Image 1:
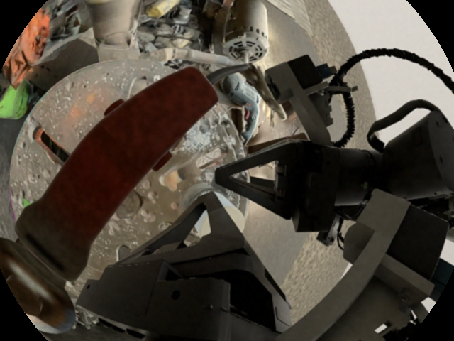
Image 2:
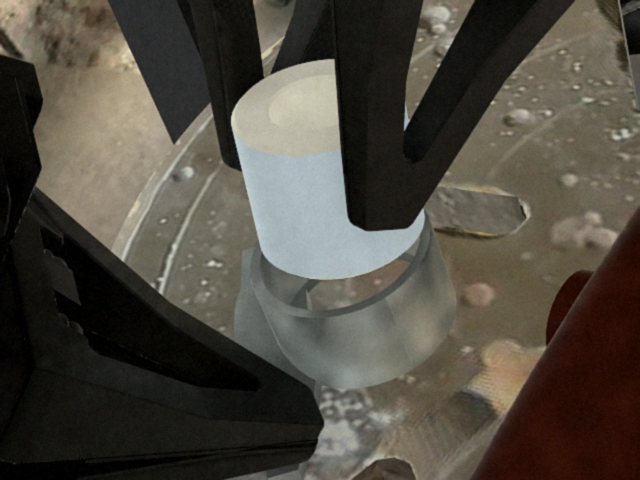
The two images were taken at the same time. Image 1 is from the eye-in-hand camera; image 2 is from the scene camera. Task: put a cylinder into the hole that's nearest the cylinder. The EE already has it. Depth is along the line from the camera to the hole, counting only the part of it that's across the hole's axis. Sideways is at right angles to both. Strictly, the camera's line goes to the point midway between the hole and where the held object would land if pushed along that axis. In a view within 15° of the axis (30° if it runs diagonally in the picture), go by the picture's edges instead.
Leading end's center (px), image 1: x=209, y=210
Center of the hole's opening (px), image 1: x=208, y=209
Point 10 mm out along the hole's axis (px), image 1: x=214, y=213
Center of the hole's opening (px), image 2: x=339, y=247
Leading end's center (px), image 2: x=342, y=233
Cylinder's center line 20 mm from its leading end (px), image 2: x=326, y=153
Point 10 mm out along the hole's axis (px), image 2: x=325, y=214
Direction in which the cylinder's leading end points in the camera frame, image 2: [0.17, 0.80, 0.57]
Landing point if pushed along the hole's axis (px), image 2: x=349, y=249
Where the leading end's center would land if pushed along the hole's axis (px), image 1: x=206, y=208
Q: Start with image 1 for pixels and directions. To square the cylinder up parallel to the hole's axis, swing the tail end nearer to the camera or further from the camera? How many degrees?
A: 2° further
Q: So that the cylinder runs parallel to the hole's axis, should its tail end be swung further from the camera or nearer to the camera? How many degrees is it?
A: 2° further
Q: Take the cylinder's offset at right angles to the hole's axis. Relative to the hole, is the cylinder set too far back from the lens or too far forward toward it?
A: Too far forward toward the lens, 2.3 mm.
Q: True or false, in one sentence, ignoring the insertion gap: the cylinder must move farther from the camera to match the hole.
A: True, it must move farther from the camera.
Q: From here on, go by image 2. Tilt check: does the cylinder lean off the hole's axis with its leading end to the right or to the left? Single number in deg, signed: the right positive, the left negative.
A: -8
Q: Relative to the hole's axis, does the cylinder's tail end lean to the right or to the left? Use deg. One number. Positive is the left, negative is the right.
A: -8
